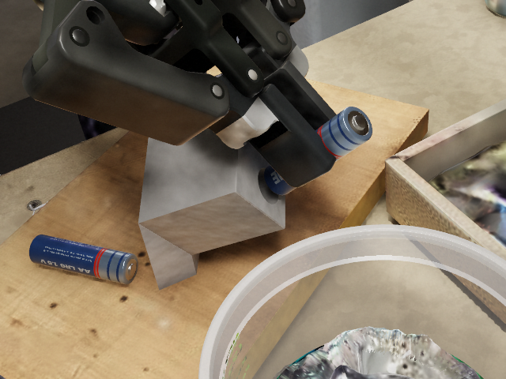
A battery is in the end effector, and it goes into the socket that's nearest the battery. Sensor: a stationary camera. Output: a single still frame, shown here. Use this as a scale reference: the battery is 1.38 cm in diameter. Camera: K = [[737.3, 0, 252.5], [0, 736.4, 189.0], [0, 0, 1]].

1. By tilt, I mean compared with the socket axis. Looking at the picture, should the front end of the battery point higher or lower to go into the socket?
higher
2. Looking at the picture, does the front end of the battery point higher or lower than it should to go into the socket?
lower
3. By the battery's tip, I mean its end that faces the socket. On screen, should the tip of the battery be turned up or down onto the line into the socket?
up
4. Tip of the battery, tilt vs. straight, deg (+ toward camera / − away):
-19.0°
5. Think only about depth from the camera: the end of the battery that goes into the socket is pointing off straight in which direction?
Away from the camera
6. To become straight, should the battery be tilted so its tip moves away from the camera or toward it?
It should be tilted so its tip moves toward the camera.
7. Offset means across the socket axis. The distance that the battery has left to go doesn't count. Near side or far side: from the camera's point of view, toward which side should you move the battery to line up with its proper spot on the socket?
Near side
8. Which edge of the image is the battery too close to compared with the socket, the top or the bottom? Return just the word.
top
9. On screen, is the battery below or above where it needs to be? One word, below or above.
above
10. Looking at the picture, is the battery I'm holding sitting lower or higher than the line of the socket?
higher
